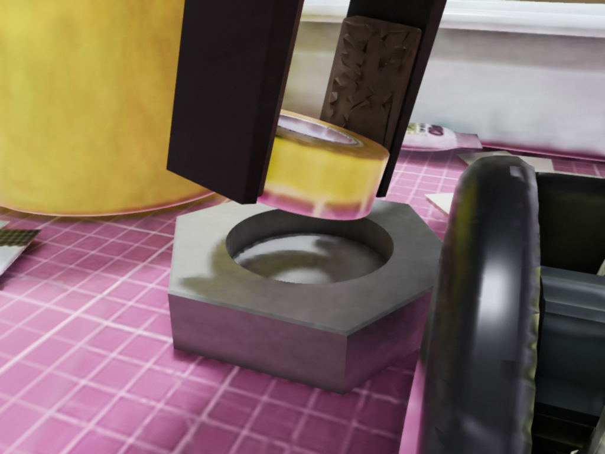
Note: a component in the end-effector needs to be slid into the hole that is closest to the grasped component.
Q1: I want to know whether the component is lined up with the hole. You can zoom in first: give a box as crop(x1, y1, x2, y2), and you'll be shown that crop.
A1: crop(100, 30, 460, 390)
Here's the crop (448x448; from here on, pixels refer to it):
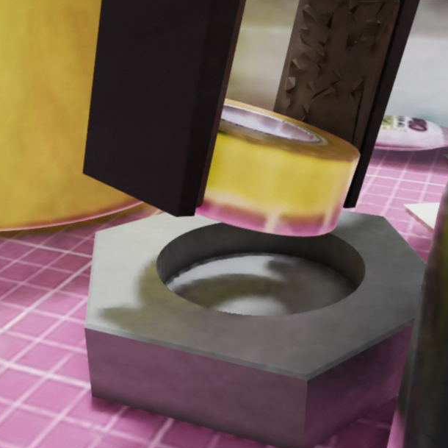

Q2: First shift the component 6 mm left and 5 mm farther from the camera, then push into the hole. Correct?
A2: Not yet. That move goes the wrong way. Swing the component's top 15° left and 6° closer to the camera, pivoting on its lower end. Shift the component 6 mm right and 5 mm farther from the camera. Then push it straight in.

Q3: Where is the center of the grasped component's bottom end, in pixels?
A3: (233, 193)

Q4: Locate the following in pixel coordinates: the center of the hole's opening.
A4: (260, 260)

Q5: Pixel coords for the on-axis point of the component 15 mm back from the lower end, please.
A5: (253, 124)

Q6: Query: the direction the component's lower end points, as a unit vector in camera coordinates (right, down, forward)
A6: [-0.28, 0.91, 0.31]

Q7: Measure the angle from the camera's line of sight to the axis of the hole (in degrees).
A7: 63°

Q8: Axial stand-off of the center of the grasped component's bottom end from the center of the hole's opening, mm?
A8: 18 mm

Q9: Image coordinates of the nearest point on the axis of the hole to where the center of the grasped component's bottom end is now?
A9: (262, 186)
